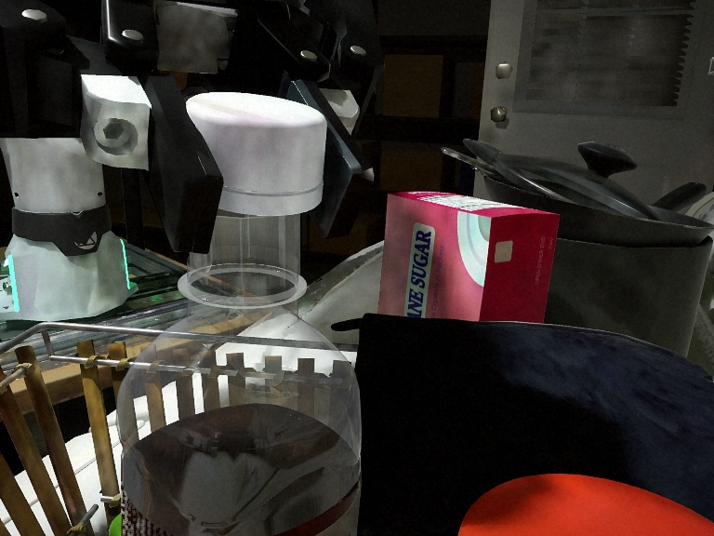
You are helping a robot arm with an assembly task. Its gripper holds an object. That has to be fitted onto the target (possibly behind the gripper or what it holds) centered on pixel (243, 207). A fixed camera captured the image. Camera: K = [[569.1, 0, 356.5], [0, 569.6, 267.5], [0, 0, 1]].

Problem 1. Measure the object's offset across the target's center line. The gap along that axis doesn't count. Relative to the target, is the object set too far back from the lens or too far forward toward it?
Too far forward toward the lens, 3 mm.
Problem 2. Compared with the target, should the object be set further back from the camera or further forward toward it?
Further back
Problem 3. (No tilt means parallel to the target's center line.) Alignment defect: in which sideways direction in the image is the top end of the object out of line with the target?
Right
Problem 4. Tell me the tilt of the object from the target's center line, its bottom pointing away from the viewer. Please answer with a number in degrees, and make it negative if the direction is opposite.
+11
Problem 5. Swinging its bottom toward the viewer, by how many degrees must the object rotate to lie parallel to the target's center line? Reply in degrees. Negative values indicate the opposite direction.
+11
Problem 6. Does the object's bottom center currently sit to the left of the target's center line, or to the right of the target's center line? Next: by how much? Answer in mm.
Right, 2 mm
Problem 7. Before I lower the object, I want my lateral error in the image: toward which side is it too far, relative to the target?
The right.
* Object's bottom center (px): [253, 190]
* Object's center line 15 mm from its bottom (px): [258, 127]
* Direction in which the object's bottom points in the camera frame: [-0.15, 0.89, 0.44]
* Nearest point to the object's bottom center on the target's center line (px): [243, 189]
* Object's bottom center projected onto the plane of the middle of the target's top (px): [253, 209]
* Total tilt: 12 deg
